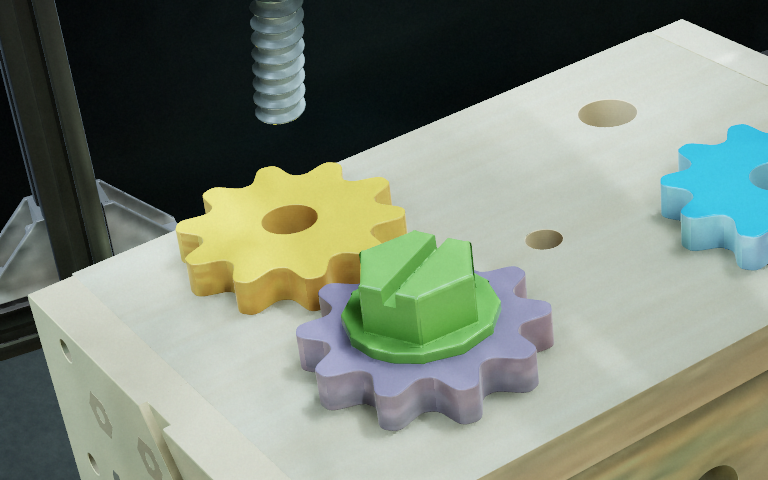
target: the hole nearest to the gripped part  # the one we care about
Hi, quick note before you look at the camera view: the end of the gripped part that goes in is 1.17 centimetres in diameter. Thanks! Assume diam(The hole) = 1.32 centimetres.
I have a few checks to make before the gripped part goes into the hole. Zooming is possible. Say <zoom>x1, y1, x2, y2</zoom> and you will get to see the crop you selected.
<zoom>130, 0, 470, 340</zoom>
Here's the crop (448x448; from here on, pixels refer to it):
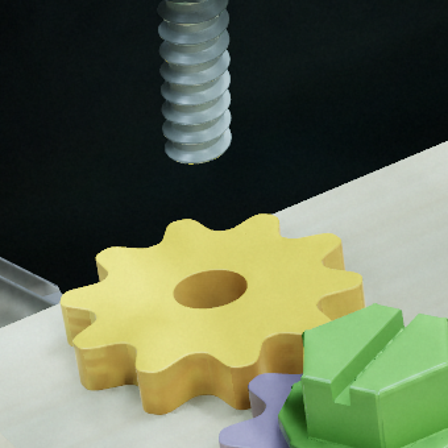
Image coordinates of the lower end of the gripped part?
(196, 150)
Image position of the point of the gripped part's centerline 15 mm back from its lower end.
(194, 78)
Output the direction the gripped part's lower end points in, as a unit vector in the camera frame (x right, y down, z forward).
[-0.01, 0.76, 0.65]
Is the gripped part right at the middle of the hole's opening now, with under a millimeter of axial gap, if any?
No
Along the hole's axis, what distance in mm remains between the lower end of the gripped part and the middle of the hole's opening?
29.3 mm
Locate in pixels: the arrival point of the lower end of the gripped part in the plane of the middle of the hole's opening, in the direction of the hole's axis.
(219, 295)
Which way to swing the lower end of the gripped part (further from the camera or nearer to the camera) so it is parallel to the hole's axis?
Nearer
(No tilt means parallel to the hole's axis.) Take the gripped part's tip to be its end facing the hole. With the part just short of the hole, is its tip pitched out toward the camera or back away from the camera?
Back away from the camera
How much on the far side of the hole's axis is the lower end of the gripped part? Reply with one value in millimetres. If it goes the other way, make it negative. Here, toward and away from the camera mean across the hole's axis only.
-3.1
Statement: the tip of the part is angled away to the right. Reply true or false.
false
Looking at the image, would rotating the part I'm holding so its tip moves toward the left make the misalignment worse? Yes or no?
Yes
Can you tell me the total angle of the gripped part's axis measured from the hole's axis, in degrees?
11
